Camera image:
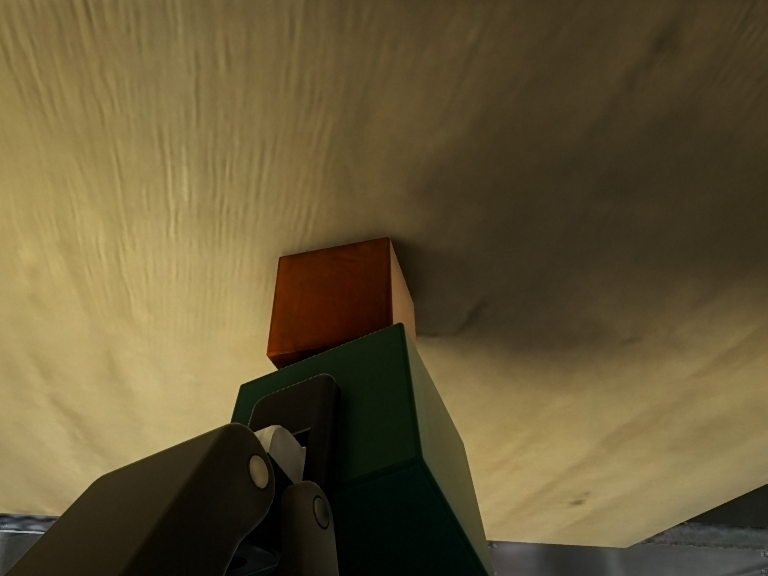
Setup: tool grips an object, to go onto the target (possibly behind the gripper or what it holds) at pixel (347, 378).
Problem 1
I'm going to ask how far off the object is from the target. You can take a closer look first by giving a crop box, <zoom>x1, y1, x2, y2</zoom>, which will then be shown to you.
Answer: <zoom>100, 206, 470, 576</zoom>
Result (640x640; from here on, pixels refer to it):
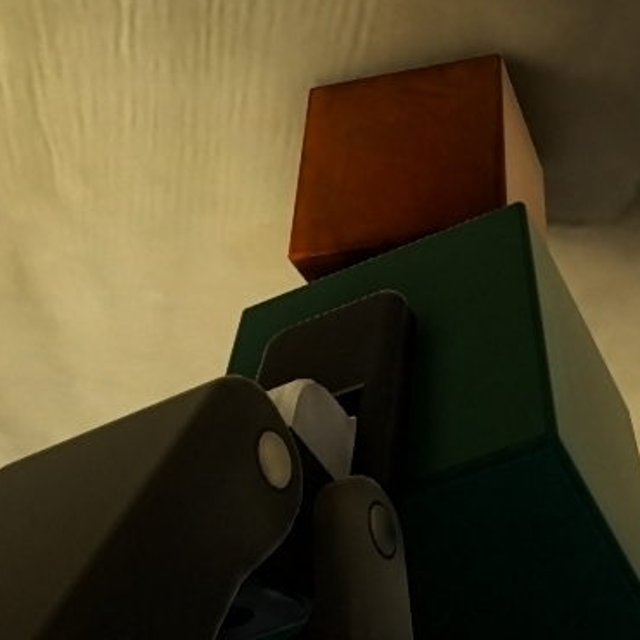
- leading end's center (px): [444, 361]
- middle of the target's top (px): [427, 298]
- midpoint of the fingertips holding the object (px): [428, 431]
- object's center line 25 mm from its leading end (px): [444, 474]
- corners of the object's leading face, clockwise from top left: [240, 307], [522, 196], [631, 410], [378, 498]
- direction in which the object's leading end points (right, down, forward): [-0.04, -0.48, 0.87]
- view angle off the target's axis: 61°
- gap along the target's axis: 13 mm
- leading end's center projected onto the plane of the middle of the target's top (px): [445, 292]
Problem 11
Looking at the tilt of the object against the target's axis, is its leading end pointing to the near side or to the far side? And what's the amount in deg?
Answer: 23° to the far side
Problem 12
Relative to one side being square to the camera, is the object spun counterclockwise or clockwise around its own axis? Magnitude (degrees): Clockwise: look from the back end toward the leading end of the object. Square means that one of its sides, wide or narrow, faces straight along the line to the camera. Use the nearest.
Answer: 25° counterclockwise
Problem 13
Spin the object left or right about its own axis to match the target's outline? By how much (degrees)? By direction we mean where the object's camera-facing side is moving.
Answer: 9° right
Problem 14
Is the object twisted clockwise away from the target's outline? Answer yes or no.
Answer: No
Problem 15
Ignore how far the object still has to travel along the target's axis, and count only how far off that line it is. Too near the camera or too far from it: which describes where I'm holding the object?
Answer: Too near the camera.
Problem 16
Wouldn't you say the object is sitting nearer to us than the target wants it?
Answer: Yes
